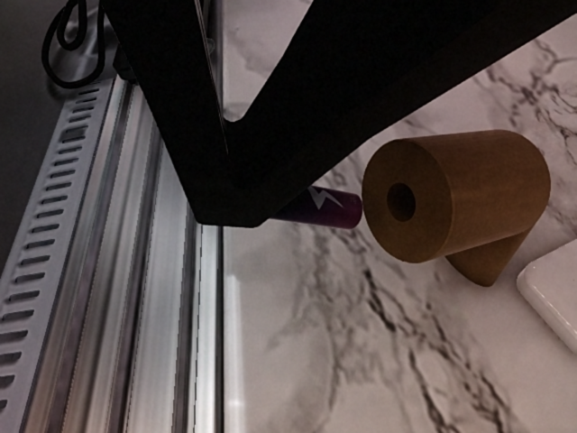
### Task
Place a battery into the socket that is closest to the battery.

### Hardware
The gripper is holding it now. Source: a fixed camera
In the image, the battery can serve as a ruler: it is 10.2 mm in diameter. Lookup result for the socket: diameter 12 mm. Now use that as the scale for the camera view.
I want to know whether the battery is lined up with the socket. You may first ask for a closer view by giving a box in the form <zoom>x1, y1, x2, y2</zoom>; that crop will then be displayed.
<zoom>290, 100, 500, 310</zoom>
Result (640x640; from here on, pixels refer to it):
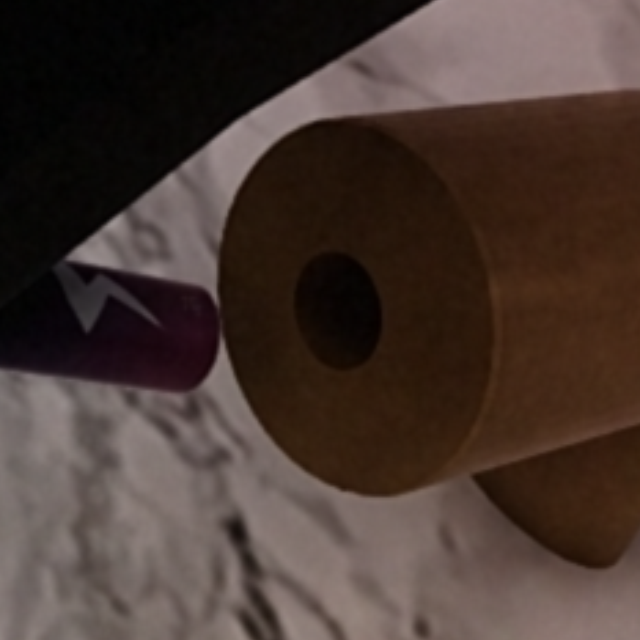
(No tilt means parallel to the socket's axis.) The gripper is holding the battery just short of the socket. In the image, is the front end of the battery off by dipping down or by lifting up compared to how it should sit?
down
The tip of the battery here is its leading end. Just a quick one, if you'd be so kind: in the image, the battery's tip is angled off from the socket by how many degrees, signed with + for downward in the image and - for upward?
+17°
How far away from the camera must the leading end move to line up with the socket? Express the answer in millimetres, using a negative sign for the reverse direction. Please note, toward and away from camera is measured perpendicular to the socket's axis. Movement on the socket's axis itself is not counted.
2.1
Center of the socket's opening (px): (336, 311)
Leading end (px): (192, 340)
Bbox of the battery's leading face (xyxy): [161, 285, 227, 396]
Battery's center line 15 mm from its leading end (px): (46, 316)
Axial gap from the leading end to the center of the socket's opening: 19.2 mm
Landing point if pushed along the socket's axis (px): (350, 309)
